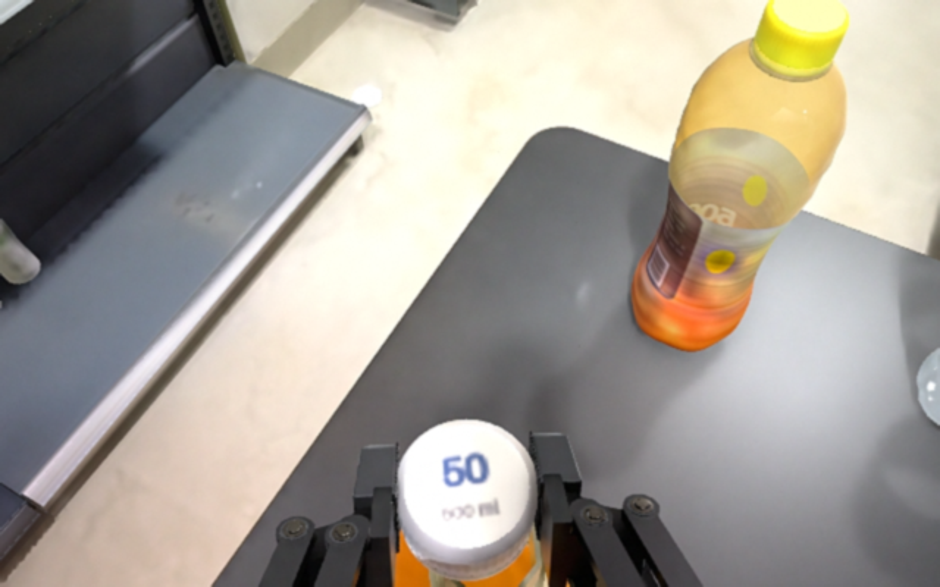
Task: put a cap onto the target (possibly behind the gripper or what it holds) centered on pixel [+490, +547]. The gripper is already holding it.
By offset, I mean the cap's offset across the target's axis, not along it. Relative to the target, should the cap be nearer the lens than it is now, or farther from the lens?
Nearer
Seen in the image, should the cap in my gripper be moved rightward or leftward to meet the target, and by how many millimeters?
Rightward, 5.6 mm
